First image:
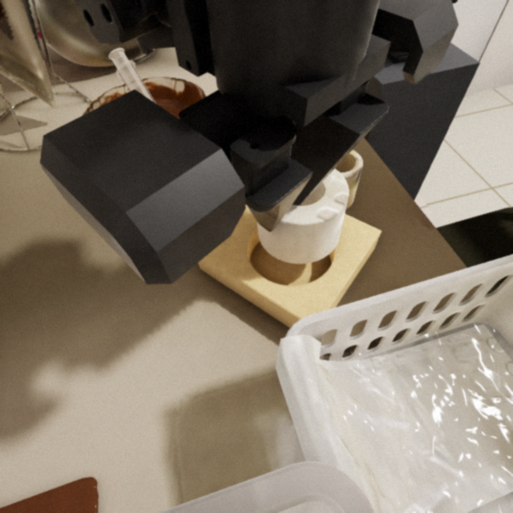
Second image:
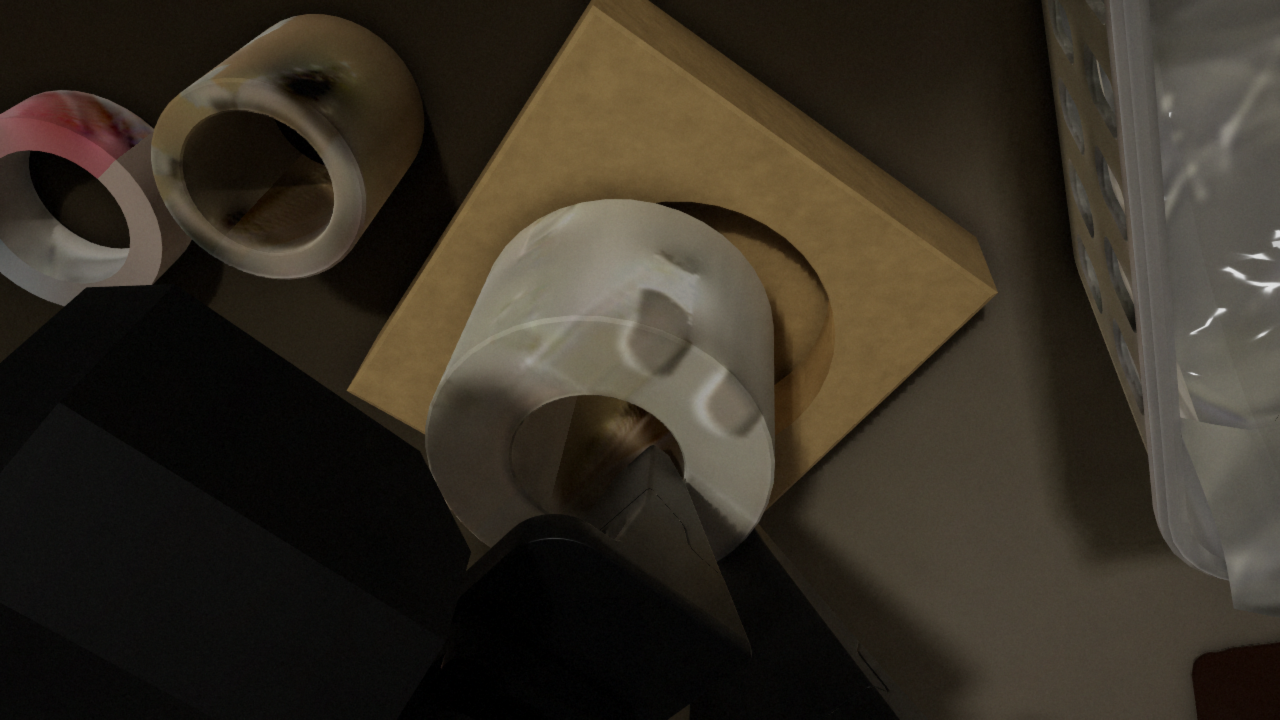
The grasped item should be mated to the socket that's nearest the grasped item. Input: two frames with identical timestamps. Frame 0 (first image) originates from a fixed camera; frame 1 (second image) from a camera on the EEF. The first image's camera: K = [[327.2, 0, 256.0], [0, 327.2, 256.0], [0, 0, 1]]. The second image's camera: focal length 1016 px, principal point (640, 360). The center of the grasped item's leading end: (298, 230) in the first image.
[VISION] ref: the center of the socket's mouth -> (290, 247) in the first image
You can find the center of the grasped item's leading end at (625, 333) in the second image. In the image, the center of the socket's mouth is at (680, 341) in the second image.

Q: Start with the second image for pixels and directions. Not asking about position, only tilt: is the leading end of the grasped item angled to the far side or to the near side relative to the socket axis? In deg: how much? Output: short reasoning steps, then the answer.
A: If it were straight, the grasped item would be seen about 33° from end-on
It's seen about 34° from end-on
Its tail end leans 34 - 33 = 1° to the far side, so its leading end points to the near side
Answer: near side, 1 degree
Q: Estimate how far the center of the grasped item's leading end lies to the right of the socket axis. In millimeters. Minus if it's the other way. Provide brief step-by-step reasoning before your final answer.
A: Leading end at (625, 333), socket at (680, 341)
Gap along the axis ≈ 7.1 mm
Pushed straight in, it lands at (629, 315)
Its miss has a component of 54.6 px left
Scale that way ≈ 4.74 px/mm
Offset = 54.6 / 4.74 = 11.5 mm
Answer: -11.5
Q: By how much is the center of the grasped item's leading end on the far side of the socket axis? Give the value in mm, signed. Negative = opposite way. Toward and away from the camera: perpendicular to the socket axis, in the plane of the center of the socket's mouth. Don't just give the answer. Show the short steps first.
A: The second image: leading end at (625, 333), socket at (680, 341)
The first image: leading end at (298, 230), socket at (290, 247)
Let g be the gap along the axis, d the offset away from the second image's camera, and s the offset to the right in the second image
s ≈ -11.5 mm
In the second image it looks -0.3 mm out along the axis: 0.55 g + 0.84 d + 0.04 s = -0.3
In the first image it looks 5.2 mm across the axis (right is positive): -1.0 d - 0.07 s = 5.2
Solving: g = 7.0 mm, d = -4.4 mm
Answer: -4.4
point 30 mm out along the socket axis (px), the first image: (291, 221)
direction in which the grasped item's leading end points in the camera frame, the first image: [0.07, 0.57, 0.82]
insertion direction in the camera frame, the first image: [0.06, 0.57, 0.82]
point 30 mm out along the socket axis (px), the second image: (670, 427)
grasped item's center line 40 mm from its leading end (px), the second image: (598, 459)
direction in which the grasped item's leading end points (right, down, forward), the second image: [0.10, -0.56, 0.82]
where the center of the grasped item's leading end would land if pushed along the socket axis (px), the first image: (298, 236)
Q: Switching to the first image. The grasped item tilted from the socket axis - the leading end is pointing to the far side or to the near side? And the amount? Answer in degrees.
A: near side, 1 degree
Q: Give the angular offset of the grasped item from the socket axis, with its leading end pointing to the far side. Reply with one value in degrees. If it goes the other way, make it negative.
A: -1
